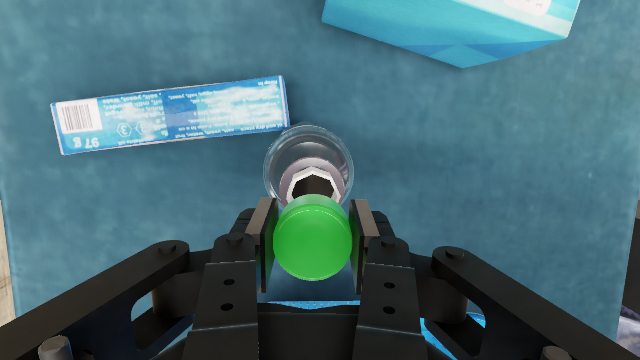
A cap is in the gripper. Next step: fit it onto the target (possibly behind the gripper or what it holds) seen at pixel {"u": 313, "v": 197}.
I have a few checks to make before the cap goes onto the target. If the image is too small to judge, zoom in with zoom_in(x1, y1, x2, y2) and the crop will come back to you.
zoom_in(210, 140, 360, 290)
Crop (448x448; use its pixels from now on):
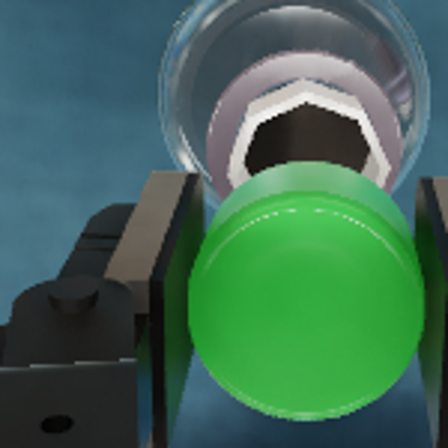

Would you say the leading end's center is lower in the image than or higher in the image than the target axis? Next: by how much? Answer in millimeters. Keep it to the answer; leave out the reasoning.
10.0 mm lower

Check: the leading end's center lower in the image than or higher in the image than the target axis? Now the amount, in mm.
10.0 mm lower

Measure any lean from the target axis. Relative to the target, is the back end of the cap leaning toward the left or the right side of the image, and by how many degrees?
Toward the left side, 4 degrees

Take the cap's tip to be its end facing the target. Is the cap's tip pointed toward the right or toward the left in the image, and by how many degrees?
Toward the right, 4°

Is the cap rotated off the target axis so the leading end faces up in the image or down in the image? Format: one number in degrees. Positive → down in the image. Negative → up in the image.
-1
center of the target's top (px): x=309, y=172
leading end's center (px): x=309, y=266
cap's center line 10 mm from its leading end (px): x=307, y=288
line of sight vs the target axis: 12 degrees
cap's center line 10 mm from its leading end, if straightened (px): x=312, y=287
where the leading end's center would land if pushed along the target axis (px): x=304, y=233
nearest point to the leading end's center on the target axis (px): x=314, y=197
